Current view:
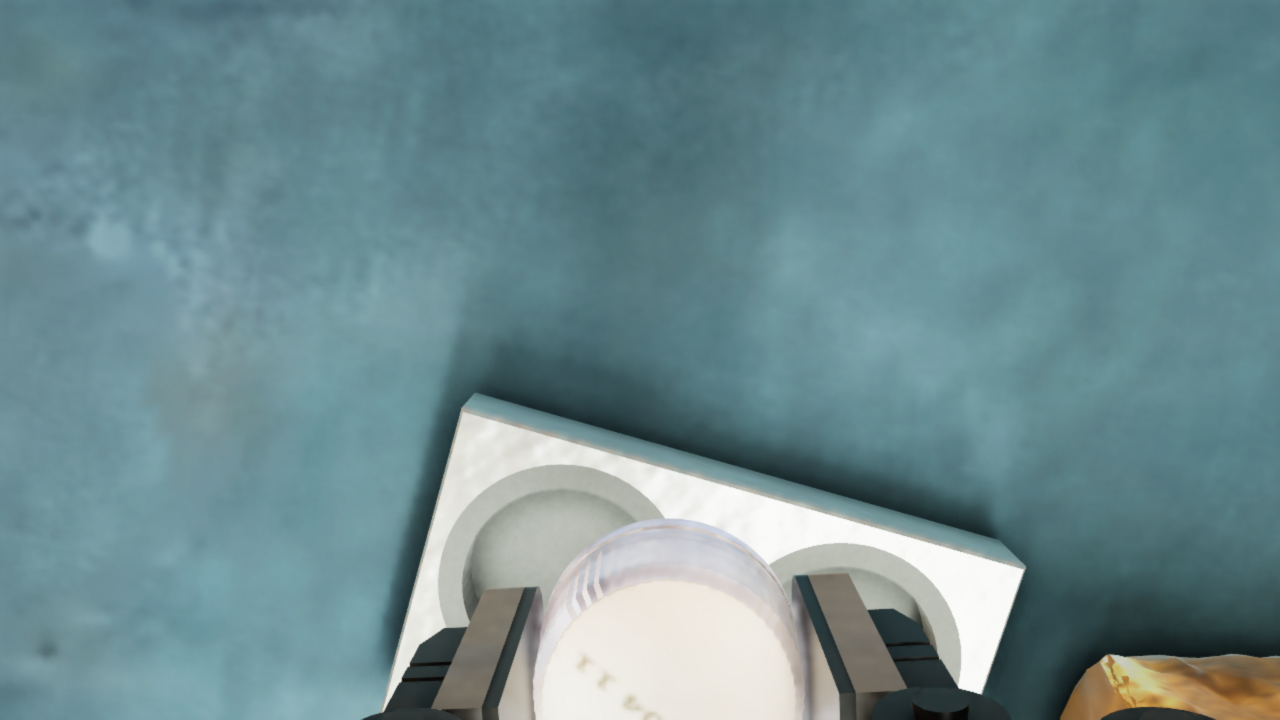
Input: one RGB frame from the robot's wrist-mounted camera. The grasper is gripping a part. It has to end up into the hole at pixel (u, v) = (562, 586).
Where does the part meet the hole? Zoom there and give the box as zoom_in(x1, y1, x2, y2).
zoom_in(300, 90, 930, 720)
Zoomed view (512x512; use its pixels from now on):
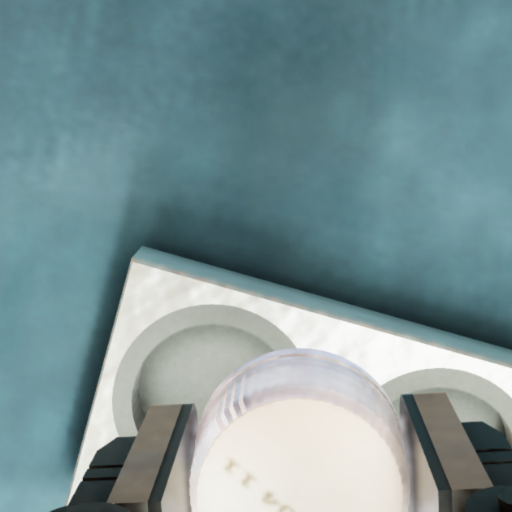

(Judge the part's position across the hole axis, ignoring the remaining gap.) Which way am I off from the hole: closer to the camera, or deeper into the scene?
Closer to the camera.
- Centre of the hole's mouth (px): (213, 403)
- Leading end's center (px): (299, 447)
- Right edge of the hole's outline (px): (294, 410)
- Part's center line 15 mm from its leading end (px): (300, 486)
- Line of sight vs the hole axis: 19 deg
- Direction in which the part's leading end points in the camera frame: [0.01, -0.14, 0.99]
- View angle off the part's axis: 22 deg
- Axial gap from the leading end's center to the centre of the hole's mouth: 43.6 mm
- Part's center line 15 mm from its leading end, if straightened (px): (301, 486)
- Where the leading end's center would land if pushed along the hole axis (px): (295, 367)
